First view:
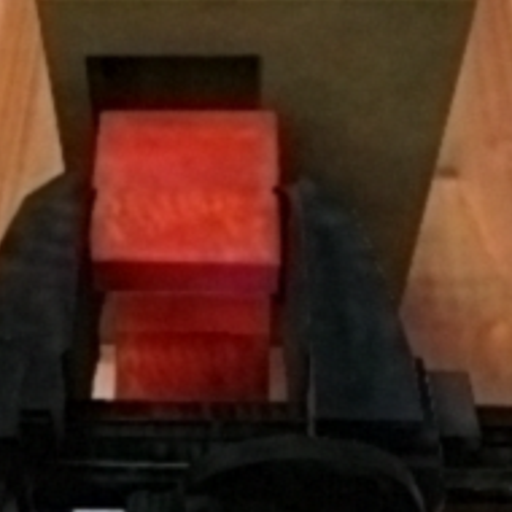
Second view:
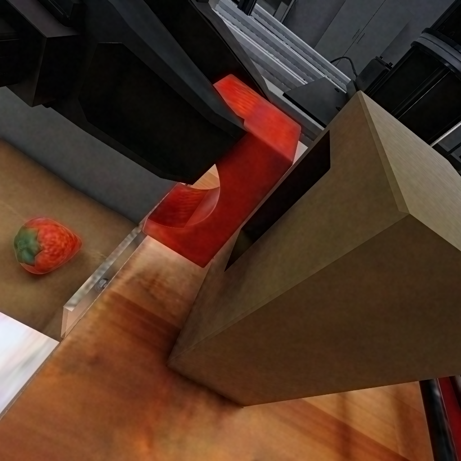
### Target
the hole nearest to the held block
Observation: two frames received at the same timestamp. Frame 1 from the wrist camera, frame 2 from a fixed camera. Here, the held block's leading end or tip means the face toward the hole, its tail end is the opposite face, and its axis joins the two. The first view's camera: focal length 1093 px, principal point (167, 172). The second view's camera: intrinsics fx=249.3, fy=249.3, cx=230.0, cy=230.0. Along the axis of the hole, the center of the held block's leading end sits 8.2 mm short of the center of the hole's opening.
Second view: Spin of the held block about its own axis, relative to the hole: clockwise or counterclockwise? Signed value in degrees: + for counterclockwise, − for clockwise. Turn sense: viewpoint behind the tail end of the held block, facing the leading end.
0

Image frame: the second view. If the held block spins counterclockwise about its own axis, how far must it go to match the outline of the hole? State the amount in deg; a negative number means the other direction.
0
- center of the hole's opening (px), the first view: (178, 171)
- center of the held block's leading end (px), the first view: (192, 217)
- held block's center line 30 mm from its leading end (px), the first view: (187, 363)
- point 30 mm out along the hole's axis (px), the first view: (174, 310)
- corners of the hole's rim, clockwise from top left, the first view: (84, 55), (263, 55), (253, 264), (111, 263)
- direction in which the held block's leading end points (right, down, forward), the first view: [0.04, -0.79, 0.62]
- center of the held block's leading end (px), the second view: (247, 205)
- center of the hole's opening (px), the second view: (270, 208)
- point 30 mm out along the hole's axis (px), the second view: (205, 164)
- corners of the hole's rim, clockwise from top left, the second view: (329, 129), (330, 168), (223, 272), (240, 228)
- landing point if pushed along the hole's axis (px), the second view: (265, 217)
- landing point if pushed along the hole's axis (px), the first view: (193, 181)

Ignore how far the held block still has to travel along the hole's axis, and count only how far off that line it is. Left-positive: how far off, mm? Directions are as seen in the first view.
-2.8 mm

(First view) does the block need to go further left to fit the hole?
yes

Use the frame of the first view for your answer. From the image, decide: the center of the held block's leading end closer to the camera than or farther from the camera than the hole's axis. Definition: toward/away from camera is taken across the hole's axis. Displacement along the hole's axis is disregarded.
farther
